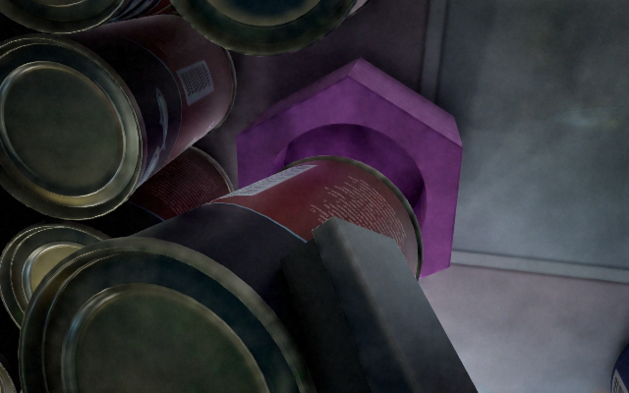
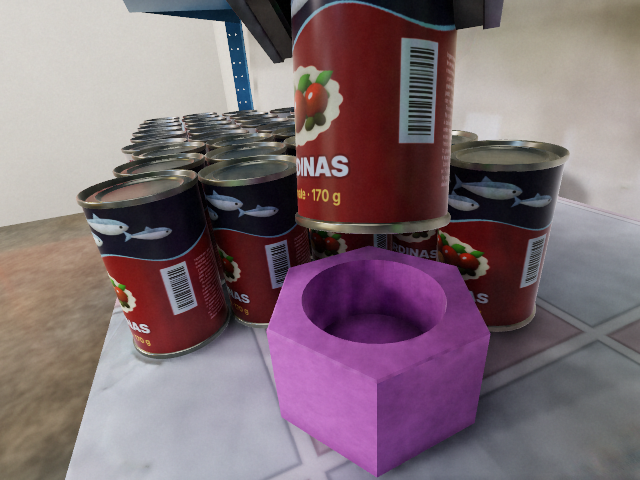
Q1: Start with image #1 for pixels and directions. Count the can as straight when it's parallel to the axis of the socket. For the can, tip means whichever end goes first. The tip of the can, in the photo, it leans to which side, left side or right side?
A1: right
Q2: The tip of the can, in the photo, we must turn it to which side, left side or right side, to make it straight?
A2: left
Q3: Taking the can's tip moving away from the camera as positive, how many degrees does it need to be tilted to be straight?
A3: -5.3°
